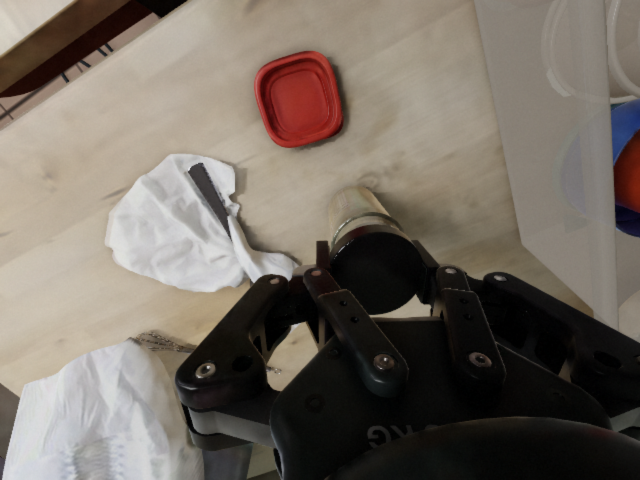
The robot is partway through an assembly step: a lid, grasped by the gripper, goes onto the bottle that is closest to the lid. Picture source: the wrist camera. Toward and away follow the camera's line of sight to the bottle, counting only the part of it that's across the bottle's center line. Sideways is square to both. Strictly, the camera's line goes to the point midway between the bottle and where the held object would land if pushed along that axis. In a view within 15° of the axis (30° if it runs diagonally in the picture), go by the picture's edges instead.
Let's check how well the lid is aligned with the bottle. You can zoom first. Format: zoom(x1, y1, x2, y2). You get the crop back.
zoom(270, 150, 430, 310)
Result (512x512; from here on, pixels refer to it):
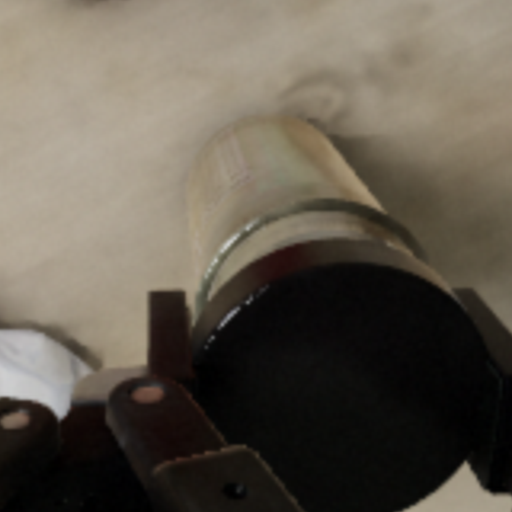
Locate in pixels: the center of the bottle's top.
(324, 337)
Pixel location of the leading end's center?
(326, 372)
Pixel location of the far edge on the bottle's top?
(360, 428)
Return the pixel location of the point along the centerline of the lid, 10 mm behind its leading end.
(337, 402)
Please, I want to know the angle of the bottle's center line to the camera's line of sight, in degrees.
28°
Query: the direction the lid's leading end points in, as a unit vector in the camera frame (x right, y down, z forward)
[-0.01, -0.40, 0.92]
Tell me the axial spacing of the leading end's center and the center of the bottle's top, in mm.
20 mm
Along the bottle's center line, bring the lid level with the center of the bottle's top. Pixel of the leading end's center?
(307, 321)
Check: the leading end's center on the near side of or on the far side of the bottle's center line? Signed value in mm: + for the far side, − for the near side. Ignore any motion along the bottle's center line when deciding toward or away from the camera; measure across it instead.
-5
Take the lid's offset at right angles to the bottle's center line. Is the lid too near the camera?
Yes
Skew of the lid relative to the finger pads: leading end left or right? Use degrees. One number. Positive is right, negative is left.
0
